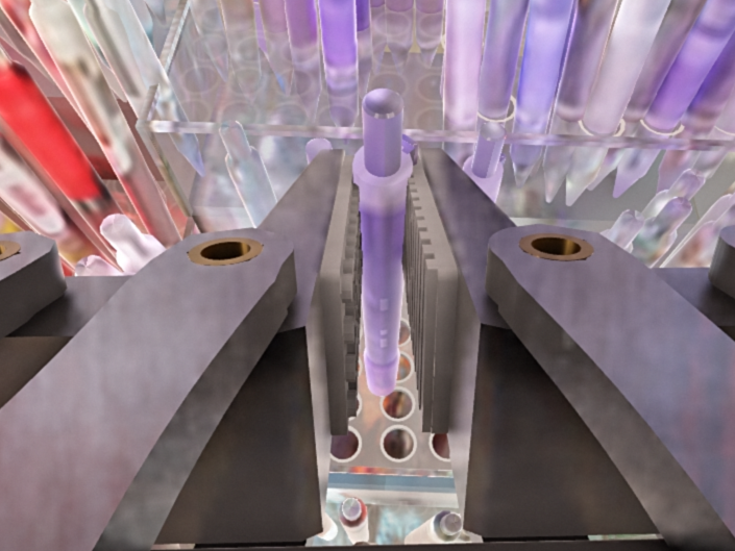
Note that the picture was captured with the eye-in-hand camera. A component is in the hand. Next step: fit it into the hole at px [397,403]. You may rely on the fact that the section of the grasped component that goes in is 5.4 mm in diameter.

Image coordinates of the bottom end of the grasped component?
(381, 395)
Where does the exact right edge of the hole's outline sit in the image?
(412, 404)
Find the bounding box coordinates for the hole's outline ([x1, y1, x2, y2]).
[382, 388, 412, 418]
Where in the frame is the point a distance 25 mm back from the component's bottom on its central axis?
(381, 374)
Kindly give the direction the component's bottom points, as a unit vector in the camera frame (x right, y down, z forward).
[-0.01, 0.46, 0.89]
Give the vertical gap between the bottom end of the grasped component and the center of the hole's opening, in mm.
1.7
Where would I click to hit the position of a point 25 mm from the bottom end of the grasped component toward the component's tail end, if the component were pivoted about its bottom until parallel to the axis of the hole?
(381, 374)
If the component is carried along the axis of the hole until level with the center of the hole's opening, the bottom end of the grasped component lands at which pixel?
(381, 396)
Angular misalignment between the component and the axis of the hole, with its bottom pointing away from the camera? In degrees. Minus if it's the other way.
0
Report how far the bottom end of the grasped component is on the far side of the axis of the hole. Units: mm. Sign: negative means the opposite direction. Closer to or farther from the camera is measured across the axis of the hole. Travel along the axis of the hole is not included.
2.4
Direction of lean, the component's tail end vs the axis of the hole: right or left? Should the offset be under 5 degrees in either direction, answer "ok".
ok
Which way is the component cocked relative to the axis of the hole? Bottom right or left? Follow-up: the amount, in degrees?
0 degrees
